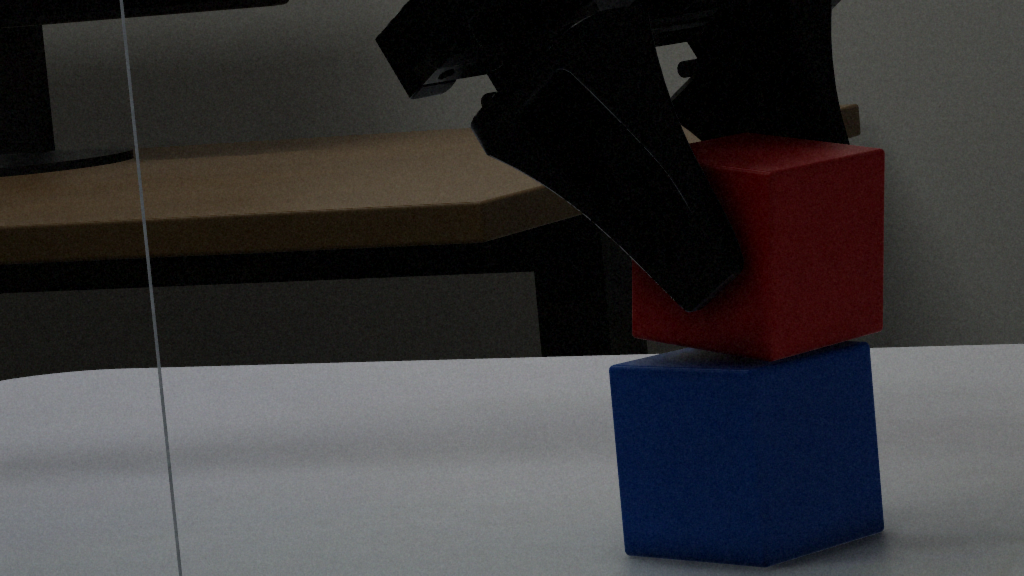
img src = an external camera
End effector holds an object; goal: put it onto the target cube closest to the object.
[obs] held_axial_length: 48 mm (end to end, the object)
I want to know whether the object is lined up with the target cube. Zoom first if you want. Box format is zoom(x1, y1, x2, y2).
zoom(464, 0, 1024, 560)
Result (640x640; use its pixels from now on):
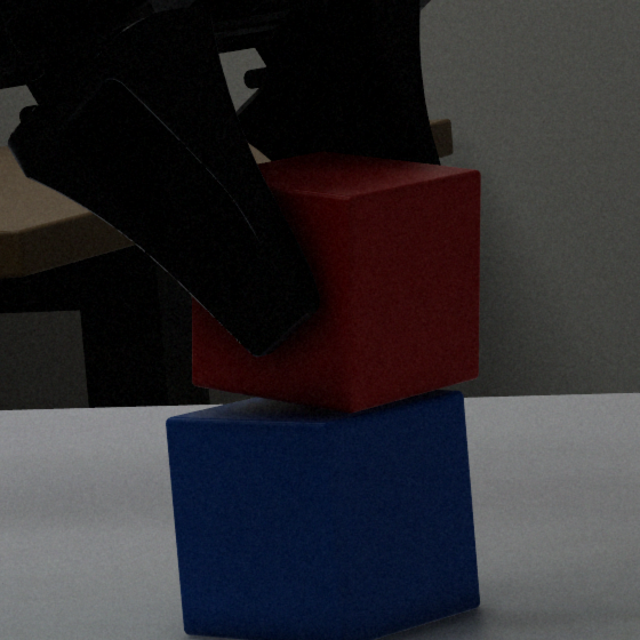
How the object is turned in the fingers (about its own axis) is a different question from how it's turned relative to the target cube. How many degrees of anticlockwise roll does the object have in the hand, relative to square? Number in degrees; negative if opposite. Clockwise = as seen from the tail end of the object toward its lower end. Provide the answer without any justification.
1.0
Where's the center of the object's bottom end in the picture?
(335, 382)
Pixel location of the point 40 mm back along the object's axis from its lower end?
(336, 209)
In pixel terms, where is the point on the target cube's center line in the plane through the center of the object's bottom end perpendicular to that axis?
(312, 388)
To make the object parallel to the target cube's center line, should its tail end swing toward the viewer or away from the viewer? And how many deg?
Away, 5.0°
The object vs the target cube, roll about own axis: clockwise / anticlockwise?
Anticlockwise
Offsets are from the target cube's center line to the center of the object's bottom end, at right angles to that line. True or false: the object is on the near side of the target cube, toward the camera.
False
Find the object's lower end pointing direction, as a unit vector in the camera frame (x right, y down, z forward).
[0.01, 0.98, 0.20]
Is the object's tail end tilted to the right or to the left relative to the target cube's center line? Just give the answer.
Right
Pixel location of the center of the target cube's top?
(314, 403)
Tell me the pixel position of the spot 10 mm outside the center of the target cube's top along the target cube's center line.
(310, 359)
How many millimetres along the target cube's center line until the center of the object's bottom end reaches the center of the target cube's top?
3.5 mm
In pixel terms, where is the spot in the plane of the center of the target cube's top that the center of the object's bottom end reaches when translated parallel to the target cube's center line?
(337, 398)
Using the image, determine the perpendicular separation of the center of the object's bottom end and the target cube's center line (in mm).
7.8 mm
